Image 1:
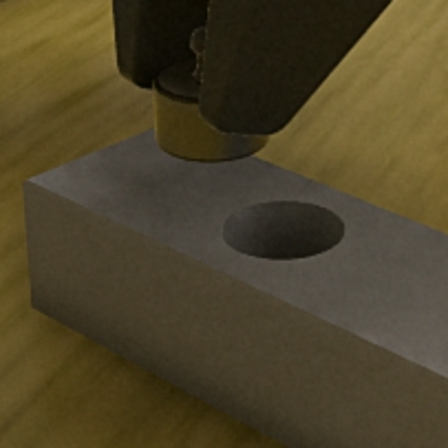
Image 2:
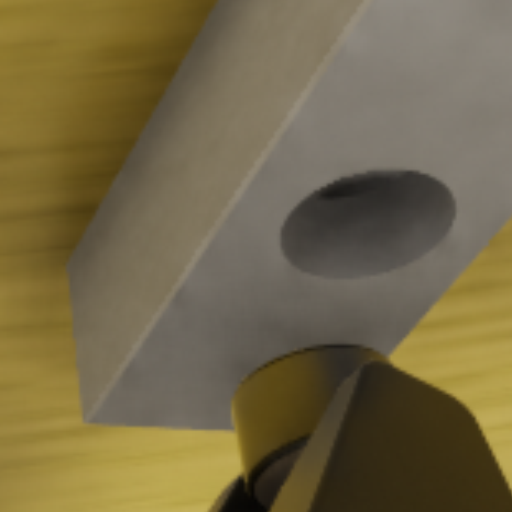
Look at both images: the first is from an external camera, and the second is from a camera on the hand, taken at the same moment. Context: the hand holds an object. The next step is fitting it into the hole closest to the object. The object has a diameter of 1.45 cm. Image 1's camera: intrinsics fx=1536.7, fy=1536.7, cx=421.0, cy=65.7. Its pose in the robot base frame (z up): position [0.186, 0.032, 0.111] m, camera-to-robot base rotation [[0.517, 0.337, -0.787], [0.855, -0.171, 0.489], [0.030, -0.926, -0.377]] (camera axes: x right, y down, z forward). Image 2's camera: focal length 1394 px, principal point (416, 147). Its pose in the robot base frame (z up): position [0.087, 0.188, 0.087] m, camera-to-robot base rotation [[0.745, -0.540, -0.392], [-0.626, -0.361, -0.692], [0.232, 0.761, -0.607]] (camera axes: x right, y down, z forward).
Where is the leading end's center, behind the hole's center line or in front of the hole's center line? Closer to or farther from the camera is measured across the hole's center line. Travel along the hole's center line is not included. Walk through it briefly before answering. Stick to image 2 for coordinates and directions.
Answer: Image 2: leading end at (313, 386), hole at (368, 226)
Image 1: leading end at (213, 139), hole at (283, 229)
Let g be the gap along the axis, d the offset away from image 2's camera, and s the offset to the right in image 2
s ≈ -7.8 mm
In image 2 it looks 12.2 mm out along the axis: 0.82 g + 0.57 d + 0.02 s = 12.2
In image 1 it looks -8.8 mm across the axis (right is positive): -0.99 d - 0.16 s = -8.8
Solving: g = 8.0 mm, d = 10.1 mm
So: Behind
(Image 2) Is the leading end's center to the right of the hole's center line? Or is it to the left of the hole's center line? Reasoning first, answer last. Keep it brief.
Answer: Leading end at (313, 386), hole at (368, 226)
Gap along the axis ≈ 8.1 mm
Pushed straight in, it lands at (296, 310)
Its miss has a component of 89.8 px to the left
Scale that way ≈ 11.46 px/mm
Offset = 89.8 / 11.46 = 7.8 mm
So: Left
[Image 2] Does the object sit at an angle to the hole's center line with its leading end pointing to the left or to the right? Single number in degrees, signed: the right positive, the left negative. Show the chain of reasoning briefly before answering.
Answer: Leading end at (313, 386)
10 mm back along its center line: (337, 490)
If it were straight, that would be at (336, 491)
The difference has a component of 1.5 px to the right
At about 12.22 px/mm, that's 1.5 / 12.22 = 0.1 mm
Its rear end leans asin(0.1 / 10) = 1° that way, so its leading end points to the left
So: -1
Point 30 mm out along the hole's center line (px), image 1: (282, 1)
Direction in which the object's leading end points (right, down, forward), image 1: [-0.03, 0.92, 0.39]
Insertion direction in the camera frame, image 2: [-0.23, -0.76, 0.61]
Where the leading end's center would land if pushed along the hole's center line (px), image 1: (214, 195)
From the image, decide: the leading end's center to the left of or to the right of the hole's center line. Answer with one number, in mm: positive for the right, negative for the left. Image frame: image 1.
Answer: -8.6
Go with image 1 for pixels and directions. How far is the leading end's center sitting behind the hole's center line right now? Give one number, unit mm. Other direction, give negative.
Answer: 9.5
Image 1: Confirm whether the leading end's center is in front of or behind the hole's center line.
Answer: Behind
